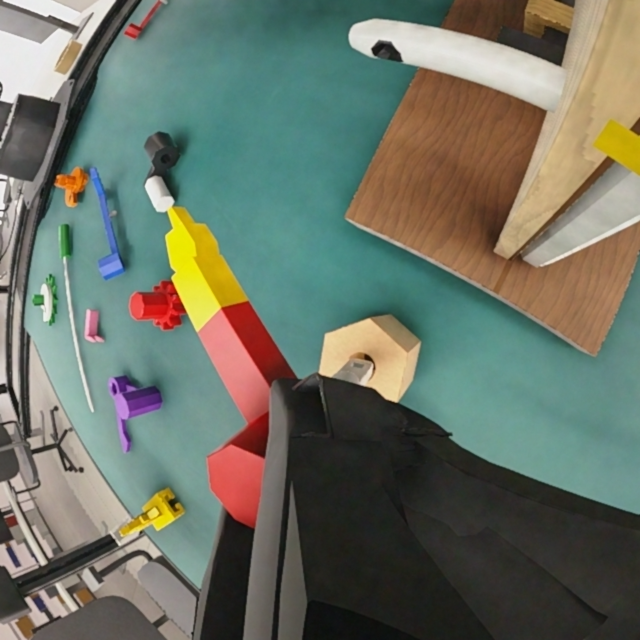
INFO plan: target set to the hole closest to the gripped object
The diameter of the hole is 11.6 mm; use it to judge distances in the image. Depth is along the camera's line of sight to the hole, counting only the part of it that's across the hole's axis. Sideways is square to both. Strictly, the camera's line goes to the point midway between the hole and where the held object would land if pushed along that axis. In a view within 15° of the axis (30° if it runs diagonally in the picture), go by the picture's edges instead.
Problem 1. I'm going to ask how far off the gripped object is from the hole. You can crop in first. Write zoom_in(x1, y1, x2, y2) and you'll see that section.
zoom_in(290, 320, 390, 420)
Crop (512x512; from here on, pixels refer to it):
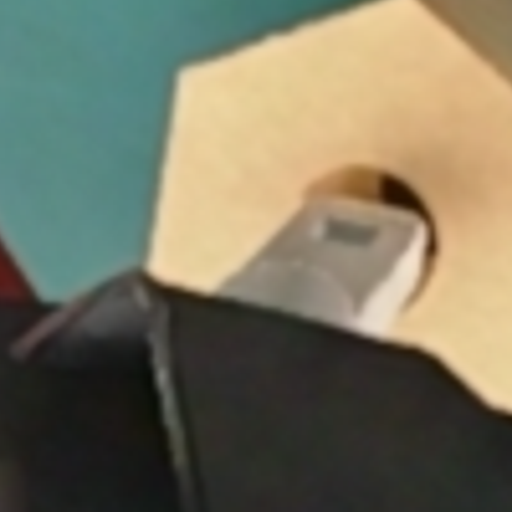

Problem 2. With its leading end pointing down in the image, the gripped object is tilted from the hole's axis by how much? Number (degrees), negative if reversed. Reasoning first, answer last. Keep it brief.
Leading end at (377, 219)
10 mm back along its center line: (340, 266)
If it were straight, that would be at (332, 245)
The difference has a component of 21.9 px down in the image
At about 15.25 px/mm, that's 21.9 / 15.25 = 1.4 mm
Its tail end leans asin(1.4 / 10) = 8° that way, so its leading end points up in the image
So: -8

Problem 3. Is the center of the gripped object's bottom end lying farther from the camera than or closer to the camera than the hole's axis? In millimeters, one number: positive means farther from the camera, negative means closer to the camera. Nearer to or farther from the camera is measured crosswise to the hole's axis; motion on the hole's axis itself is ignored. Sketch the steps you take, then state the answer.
Leading end at (377, 219), hole at (361, 243)
Gap along the axis ≈ 1.4 mm
Pushed straight in, it lands at (383, 216)
Its miss has a component of 33.5 px closer to the camera
Scale that way ≈ 13.05 px/mm
Offset = 33.5 / 13.05 = 2.6 mm
So: -2.6

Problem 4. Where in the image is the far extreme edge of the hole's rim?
(297, 281)

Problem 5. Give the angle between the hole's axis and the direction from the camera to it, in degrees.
21°

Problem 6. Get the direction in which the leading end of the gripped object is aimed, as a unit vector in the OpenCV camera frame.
[0.37, -0.19, 0.91]

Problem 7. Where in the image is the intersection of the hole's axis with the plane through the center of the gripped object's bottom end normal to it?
(355, 247)

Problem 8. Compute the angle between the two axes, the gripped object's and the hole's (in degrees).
8°
